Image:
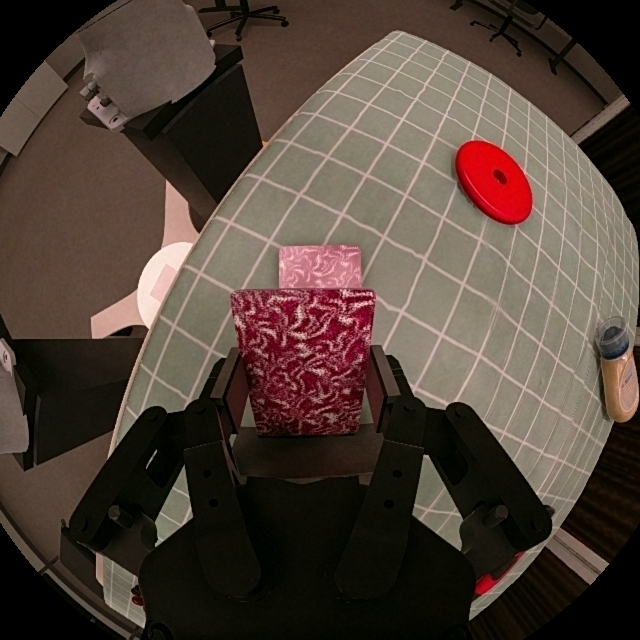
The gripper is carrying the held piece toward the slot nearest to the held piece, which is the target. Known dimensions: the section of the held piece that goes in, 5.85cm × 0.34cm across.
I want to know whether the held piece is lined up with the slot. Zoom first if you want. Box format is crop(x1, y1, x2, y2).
crop(220, 220, 490, 490)
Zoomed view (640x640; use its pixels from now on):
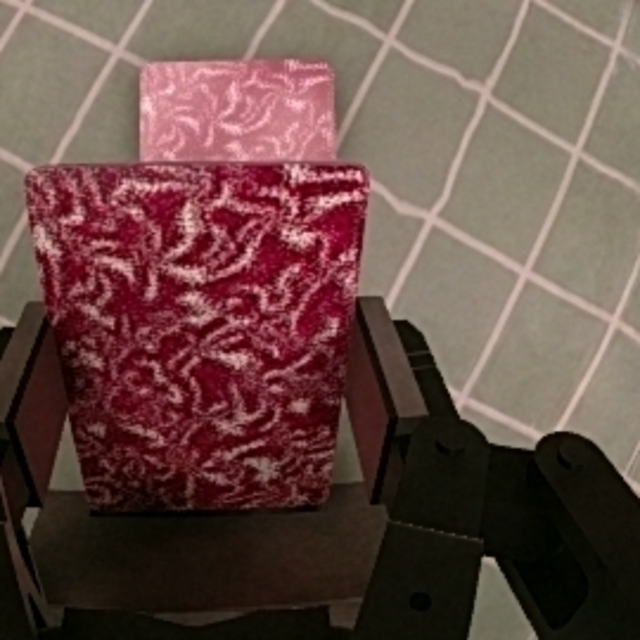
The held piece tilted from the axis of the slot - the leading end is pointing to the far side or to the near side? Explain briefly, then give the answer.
If it were straight, the held piece would be seen about 52° from end-on
It's seen about 37° from end-on
Its rear end leans 52 - 37 = 15° to the near side, so its leading end points to the far side
Answer: far side
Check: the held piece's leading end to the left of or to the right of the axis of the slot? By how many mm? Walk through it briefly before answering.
Leading end at (210, 507), slot at (208, 511)
Gap along the axis ≈ 3.6 mm
Pushed straight in, it lands at (210, 518)
Its miss has a component of 1.5 px right
Scale that way ≈ 4.04 px/mm
Offset = 1.5 / 4.04 = 0.4 mm
Answer: 0.4 mm right
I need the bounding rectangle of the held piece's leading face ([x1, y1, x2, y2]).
[95, 497, 323, 512]
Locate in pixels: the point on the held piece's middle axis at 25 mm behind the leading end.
(206, 438)
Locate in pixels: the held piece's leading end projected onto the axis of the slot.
(208, 499)
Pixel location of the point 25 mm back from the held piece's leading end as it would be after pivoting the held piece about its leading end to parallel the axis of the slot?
(206, 420)
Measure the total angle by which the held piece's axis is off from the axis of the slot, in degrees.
15
